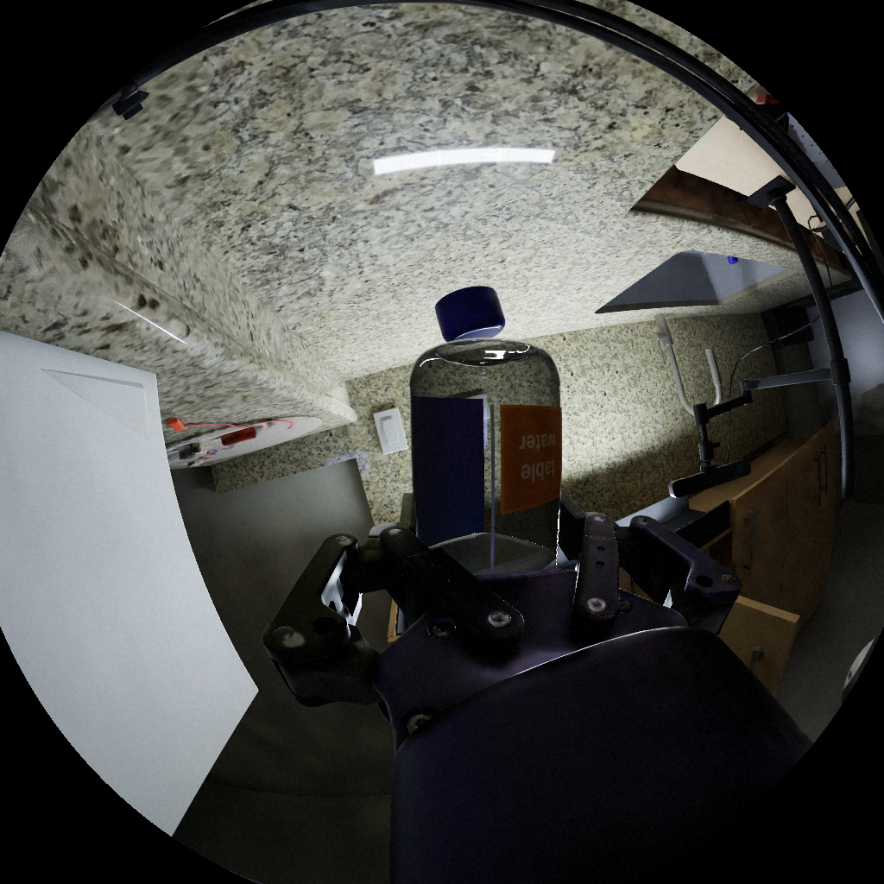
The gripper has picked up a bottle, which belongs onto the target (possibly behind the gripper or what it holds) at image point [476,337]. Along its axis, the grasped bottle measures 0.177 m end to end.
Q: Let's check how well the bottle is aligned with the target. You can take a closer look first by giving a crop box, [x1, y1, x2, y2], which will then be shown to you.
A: [300, 240, 620, 560]
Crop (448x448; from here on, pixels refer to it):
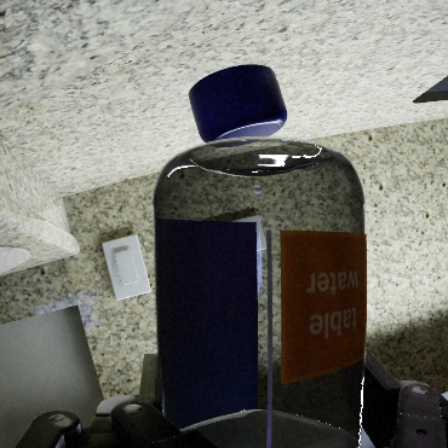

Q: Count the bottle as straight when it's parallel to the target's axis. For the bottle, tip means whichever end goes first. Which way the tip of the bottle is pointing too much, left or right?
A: It points too much to the right.

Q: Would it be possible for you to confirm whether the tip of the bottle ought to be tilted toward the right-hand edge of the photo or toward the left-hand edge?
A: It ought to be tilted toward the left-hand edge.

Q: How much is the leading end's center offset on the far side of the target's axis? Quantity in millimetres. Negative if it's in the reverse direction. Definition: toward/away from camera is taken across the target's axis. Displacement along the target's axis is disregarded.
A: 0.0

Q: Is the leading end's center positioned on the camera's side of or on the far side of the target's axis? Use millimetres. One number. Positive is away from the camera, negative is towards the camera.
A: 0.0
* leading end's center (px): (257, 154)
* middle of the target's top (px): (247, 136)
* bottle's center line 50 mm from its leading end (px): (260, 305)
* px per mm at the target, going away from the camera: 0.8
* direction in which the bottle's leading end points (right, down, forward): [-0.02, -1.00, -0.06]
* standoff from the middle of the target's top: 7.1 mm
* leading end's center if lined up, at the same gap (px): (252, 155)
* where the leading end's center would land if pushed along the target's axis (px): (251, 134)
